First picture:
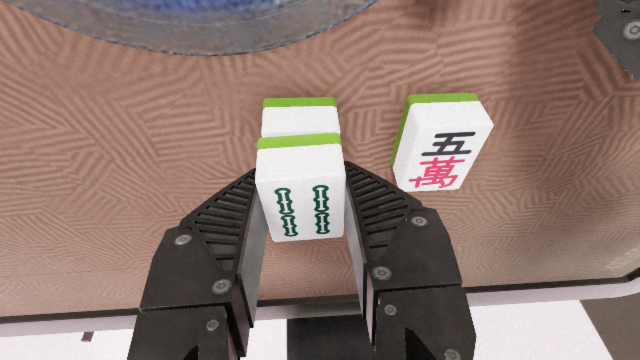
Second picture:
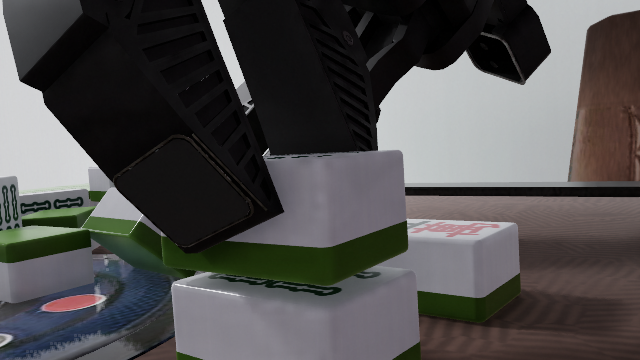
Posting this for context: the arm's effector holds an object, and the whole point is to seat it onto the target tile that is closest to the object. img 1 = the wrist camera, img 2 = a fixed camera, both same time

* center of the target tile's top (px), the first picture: [301, 168]
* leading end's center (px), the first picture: [302, 170]
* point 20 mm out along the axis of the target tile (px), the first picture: [303, 200]
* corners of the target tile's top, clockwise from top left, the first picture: [260, 131], [341, 129], [334, 196], [270, 198]
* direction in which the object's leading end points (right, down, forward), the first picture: [-0.07, -0.77, 0.63]
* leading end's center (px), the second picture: [286, 259]
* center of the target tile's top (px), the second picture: [291, 275]
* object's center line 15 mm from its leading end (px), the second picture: [281, 198]
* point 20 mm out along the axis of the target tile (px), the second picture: [285, 192]
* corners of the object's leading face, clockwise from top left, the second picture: [159, 268], [257, 240], [412, 251], [330, 289]
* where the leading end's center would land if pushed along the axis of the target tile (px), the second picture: [287, 274]
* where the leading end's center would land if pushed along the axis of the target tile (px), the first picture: [302, 165]
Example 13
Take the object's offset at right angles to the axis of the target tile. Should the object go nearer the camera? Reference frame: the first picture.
No
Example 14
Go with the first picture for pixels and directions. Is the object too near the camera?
Yes
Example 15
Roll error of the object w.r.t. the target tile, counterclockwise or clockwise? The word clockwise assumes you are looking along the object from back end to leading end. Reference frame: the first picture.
counterclockwise
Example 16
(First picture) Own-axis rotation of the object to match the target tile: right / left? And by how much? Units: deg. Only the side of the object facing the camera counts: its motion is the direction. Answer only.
4° right
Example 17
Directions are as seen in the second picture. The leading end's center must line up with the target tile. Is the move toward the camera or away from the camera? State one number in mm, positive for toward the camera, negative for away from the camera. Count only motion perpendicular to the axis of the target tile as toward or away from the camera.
+1.5
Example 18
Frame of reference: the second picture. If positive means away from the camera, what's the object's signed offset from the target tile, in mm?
+1.5 mm
